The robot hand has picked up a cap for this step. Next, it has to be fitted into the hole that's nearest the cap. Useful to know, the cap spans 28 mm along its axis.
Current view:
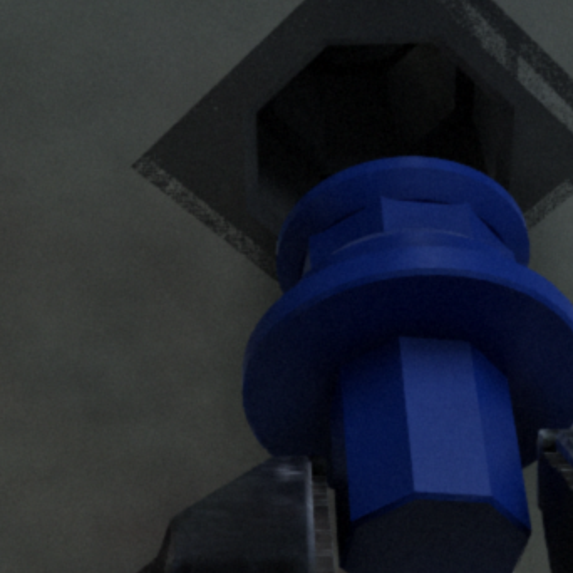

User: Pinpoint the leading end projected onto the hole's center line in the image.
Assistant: (389, 230)
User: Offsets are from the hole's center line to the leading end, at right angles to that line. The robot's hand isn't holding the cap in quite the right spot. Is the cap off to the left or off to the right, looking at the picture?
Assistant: It's off to the right.
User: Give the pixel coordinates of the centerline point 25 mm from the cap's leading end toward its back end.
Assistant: (430, 513)
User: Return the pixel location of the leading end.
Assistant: (399, 233)
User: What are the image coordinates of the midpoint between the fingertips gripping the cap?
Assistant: (414, 480)
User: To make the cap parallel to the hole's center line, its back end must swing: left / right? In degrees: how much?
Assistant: right, 2.4°
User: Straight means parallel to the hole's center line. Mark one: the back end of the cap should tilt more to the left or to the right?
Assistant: right
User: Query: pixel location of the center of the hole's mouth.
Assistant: (377, 157)
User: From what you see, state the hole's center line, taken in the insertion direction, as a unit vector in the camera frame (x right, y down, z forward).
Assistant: [-0.06, -0.58, 0.81]
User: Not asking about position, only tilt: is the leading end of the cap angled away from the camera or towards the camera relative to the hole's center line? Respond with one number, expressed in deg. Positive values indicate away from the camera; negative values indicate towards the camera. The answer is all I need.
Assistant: -10.9
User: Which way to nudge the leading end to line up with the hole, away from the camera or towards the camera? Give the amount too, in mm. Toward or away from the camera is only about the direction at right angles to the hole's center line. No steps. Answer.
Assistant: 0 mm
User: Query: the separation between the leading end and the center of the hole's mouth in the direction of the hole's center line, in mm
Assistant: 11 mm
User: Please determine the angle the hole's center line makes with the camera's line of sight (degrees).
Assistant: 30.0°
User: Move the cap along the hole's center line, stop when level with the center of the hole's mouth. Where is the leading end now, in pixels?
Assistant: (387, 159)
